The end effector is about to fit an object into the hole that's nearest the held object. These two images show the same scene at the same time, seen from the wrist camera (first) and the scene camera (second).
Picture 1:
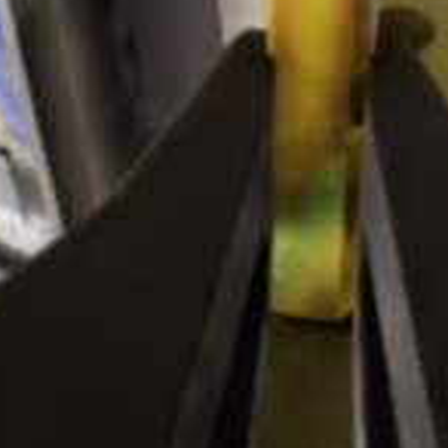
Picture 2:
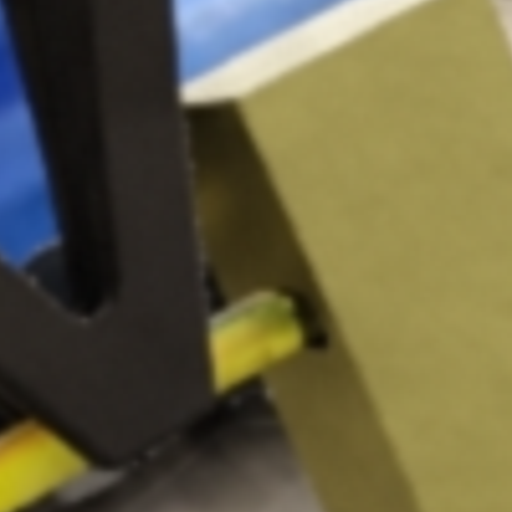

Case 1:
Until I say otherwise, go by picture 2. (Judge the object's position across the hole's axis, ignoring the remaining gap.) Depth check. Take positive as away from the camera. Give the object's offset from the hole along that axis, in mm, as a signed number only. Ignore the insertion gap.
-2

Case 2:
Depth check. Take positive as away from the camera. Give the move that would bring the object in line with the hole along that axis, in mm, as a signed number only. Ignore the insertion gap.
+2

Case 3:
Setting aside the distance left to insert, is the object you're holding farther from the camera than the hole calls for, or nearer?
Nearer

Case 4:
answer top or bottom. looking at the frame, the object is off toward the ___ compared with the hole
top

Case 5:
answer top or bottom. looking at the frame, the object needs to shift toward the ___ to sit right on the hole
bottom
